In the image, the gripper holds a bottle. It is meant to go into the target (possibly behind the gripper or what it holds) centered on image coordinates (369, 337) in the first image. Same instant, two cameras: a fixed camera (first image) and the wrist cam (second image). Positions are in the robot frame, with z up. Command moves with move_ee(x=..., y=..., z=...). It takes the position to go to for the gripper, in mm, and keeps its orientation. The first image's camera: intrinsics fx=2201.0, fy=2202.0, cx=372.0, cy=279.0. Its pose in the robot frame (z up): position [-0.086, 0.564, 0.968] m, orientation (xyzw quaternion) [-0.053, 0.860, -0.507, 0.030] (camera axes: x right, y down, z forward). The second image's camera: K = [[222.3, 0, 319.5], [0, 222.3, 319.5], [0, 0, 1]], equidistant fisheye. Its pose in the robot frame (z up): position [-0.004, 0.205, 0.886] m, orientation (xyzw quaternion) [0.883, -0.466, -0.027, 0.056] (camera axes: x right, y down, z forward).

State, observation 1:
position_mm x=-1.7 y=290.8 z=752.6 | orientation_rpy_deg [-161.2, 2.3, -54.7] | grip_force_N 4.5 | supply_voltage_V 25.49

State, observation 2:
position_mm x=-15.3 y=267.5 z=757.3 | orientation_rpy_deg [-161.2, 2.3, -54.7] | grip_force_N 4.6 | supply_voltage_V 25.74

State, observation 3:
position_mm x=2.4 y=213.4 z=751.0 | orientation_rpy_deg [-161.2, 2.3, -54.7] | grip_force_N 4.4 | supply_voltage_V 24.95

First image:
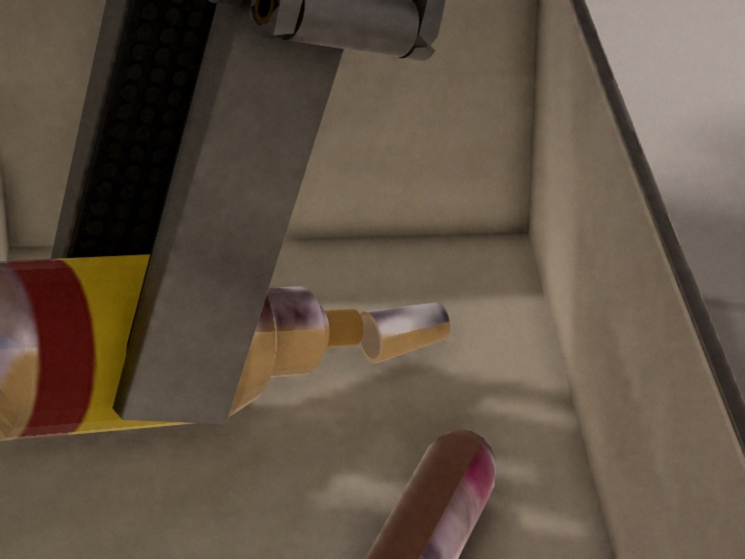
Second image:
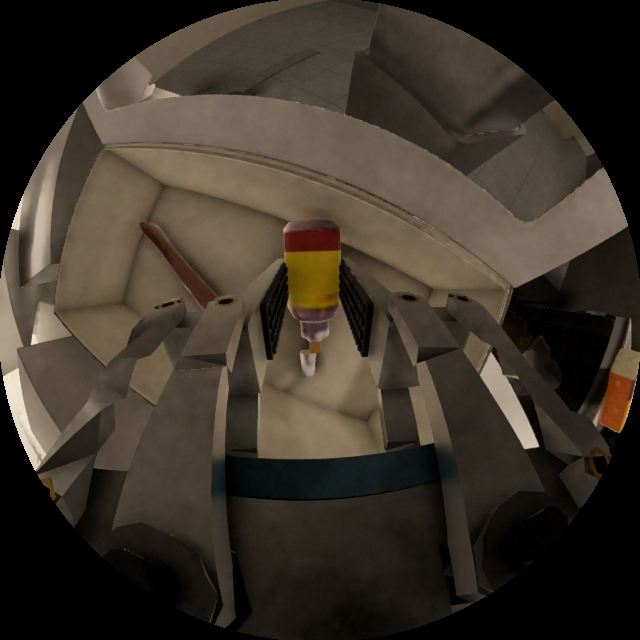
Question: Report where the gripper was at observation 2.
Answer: x=-15.3 y=267.5 z=757.3
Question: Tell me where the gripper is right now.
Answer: x=2.4 y=213.4 z=751.0
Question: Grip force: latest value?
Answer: 4.4 N
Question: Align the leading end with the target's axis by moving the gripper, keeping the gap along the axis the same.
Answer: move_ee(x=-0.6, y=217.6, z=751.0)
